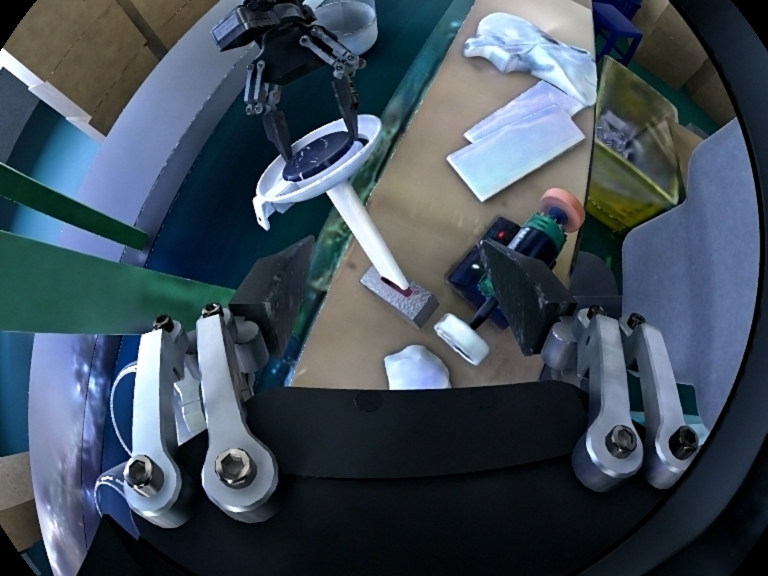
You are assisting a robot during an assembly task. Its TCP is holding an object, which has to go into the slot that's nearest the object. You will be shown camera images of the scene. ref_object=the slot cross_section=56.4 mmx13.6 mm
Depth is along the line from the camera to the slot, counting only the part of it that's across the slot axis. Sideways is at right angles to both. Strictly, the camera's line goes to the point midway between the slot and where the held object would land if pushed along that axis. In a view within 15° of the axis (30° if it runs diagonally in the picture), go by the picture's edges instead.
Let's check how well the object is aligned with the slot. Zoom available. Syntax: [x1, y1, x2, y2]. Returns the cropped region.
[280, 160, 460, 340]
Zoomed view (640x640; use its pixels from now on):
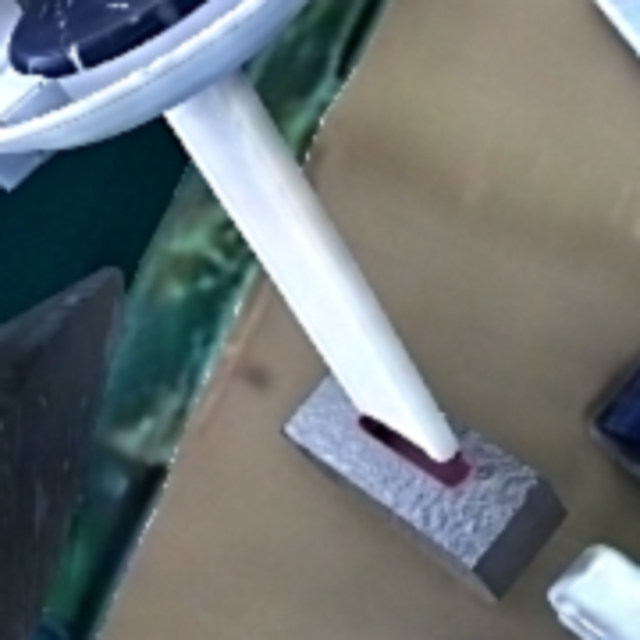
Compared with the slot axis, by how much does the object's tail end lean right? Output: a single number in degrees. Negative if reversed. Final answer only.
+4.6
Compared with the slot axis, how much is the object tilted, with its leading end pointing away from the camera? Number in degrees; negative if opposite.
-5.5
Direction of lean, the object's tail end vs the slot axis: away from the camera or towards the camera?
away
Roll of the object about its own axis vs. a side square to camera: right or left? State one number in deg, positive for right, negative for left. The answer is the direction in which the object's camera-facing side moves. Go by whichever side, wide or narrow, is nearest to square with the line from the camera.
+19.8
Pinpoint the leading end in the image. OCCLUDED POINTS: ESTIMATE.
[406, 425]
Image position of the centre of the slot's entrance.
[414, 442]
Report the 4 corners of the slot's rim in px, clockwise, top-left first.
[376, 397], [478, 462], [454, 491], [354, 423]
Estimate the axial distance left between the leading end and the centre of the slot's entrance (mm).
13.8
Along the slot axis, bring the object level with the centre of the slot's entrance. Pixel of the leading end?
[420, 442]
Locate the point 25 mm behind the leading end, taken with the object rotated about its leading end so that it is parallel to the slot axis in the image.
[379, 391]
